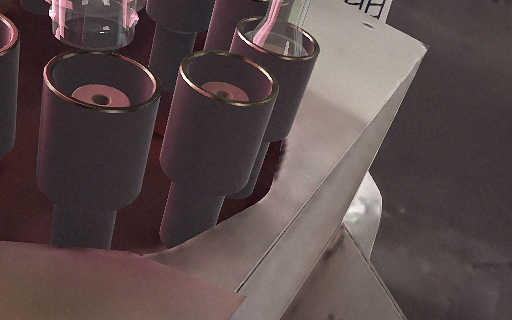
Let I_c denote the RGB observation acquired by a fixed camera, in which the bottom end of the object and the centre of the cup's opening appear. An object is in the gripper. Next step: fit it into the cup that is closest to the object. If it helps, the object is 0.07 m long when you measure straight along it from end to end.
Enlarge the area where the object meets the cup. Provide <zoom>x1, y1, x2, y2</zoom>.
<zoom>0, 0, 280, 280</zoom>
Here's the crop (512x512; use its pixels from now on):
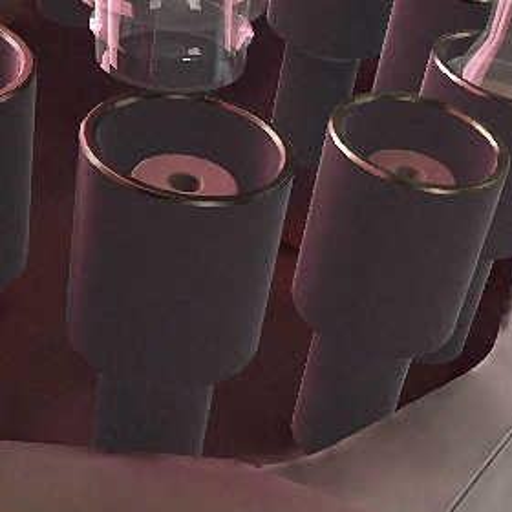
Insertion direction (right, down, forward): [-0.27, 0.77, 0.58]
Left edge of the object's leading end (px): (96, 50)
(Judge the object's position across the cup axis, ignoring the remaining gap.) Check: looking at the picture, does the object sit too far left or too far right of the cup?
Too far left
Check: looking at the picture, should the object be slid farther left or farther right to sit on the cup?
Farther right
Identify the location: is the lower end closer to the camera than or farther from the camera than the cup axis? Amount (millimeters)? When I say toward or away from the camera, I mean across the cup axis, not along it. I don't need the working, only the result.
Closer, 0.9 mm
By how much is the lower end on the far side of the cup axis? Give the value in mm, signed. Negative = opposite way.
-0.9
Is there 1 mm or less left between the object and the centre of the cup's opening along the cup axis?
No
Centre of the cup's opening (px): (191, 141)
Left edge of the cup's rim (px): (95, 126)
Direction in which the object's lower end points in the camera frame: [-0.18, 0.79, 0.58]
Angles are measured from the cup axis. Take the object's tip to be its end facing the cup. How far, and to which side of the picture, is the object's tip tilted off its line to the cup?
5° to the right
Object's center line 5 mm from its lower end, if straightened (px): (175, 32)
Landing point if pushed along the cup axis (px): (161, 139)
